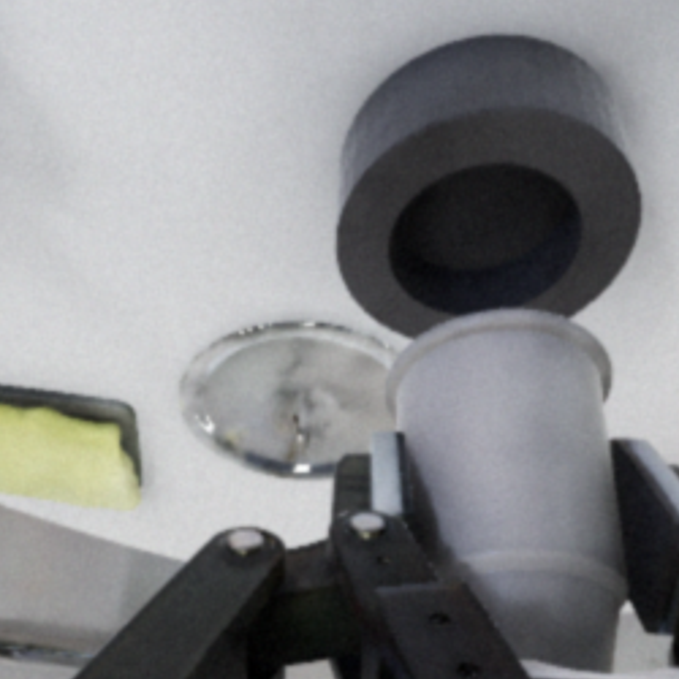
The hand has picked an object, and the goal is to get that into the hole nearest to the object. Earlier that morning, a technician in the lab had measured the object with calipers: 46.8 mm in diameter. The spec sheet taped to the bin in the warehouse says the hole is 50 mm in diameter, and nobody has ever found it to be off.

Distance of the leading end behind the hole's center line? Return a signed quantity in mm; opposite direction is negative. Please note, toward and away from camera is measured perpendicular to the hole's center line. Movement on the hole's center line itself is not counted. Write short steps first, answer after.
Leading end at (494, 382), hole at (483, 247)
Gap along the axis ≈ 57.7 mm
Pushed straight in, it lands at (477, 207)
Its miss has a component of 40.3 px toward the viewer
Scale that way ≈ 3.1 px/mm
Offset = 40.3 / 3.1 = 13.0 mm
=> -13.0
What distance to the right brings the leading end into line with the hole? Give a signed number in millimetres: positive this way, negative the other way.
0.4
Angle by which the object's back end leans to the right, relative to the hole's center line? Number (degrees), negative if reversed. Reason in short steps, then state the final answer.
Leading end at (494, 382)
50 mm back along its center line: (512, 596)
If it were straight, that would be at (514, 595)
The difference has a component of 2.5 px to the left
At about 5.71 px/mm, that's 2.5 / 5.71 = 0.4 mm
Its back end leans asin(0.4 / 50) = 0° that way
=> 0
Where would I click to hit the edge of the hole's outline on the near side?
(475, 165)
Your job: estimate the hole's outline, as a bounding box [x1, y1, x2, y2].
[388, 164, 581, 315]
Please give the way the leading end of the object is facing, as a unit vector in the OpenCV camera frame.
[0.07, -0.85, 0.52]
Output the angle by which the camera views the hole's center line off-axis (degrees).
41°
